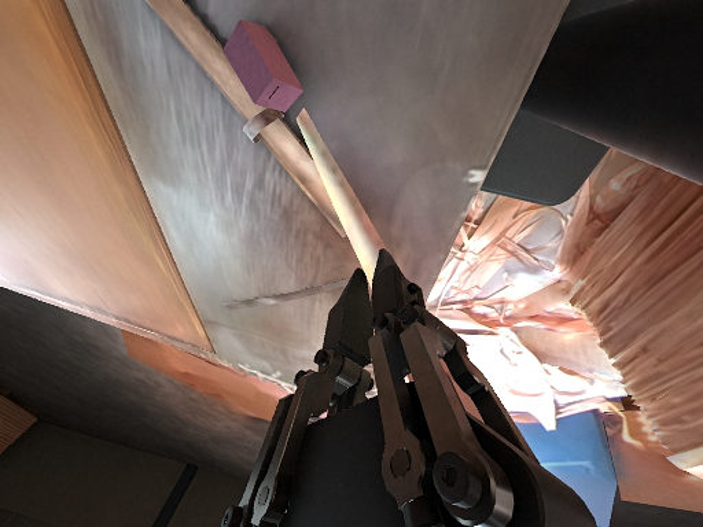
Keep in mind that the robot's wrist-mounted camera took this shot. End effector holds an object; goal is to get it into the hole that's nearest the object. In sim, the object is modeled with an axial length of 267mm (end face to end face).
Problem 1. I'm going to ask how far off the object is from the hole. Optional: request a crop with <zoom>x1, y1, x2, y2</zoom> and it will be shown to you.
<zoom>240, 30, 380, 170</zoom>
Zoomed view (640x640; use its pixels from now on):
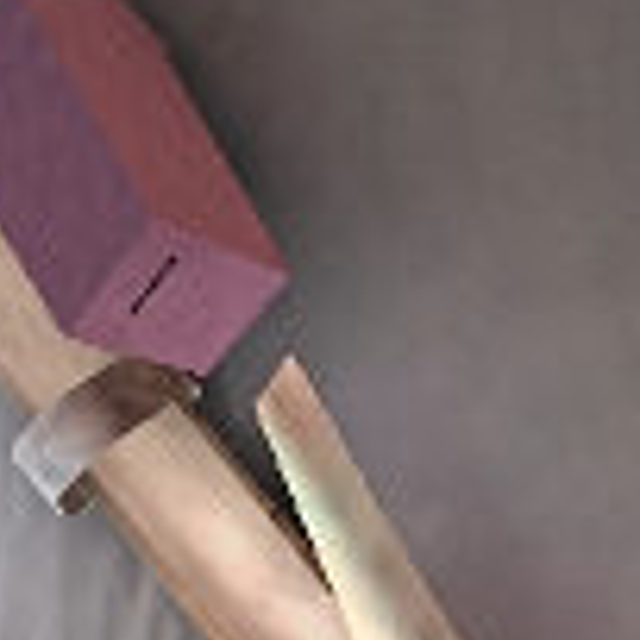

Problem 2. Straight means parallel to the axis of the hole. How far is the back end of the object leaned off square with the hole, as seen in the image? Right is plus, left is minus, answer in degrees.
-3°

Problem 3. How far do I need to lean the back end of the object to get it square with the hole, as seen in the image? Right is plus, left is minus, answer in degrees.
3°

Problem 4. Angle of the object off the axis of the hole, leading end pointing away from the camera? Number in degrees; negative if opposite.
30

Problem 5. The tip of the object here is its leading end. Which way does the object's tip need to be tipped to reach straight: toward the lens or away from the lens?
Toward the lens, by 30°.

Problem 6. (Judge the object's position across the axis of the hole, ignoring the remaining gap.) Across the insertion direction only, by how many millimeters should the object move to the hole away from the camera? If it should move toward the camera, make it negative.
-5.3 mm

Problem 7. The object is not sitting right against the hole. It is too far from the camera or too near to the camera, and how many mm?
Too far from the camera, by 5.3 mm.

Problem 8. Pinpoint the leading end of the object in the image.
(273, 380)

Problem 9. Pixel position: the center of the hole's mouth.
(151, 287)

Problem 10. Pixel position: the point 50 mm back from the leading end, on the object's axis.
(354, 544)

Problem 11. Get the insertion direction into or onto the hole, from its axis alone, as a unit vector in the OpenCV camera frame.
[-0.51, -0.86, -0.06]

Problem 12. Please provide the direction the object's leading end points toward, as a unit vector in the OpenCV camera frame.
[-0.37, -0.82, 0.44]

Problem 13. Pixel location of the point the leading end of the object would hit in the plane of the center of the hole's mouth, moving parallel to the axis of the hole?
(208, 270)
